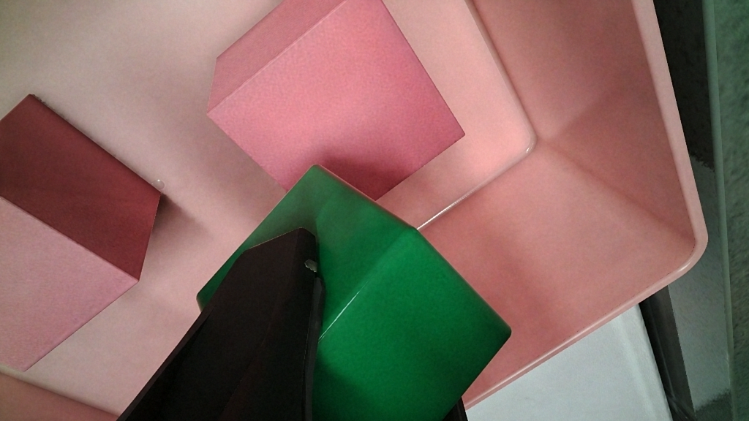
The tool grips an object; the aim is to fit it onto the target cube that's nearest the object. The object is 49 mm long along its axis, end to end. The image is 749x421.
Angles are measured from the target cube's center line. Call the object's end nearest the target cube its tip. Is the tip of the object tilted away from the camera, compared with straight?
Yes

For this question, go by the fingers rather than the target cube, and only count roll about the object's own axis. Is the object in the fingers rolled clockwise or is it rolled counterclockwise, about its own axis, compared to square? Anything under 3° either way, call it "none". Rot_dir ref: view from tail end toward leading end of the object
none

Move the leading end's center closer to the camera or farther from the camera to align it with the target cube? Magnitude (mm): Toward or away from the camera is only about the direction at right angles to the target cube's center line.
28.4 mm closer

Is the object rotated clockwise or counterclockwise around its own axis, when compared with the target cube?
Counterclockwise

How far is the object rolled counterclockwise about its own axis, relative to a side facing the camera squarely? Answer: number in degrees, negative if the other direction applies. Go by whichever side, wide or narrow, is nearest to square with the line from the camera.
10.3

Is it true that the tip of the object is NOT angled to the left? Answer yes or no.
no

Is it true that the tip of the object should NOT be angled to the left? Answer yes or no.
yes

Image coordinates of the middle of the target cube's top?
(347, 126)

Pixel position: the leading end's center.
(312, 270)

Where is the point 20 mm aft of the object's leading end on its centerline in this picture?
(342, 304)

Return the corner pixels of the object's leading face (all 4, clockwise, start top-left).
(313, 159), (408, 250), (312, 362), (191, 296)

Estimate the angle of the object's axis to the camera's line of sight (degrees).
36.4

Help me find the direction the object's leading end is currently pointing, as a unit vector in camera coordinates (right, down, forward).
[-0.50, -0.35, 0.80]

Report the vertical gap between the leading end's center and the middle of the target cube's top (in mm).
27.1

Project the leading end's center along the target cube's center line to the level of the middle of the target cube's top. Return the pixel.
(301, 219)

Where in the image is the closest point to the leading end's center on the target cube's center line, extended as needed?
(367, 167)
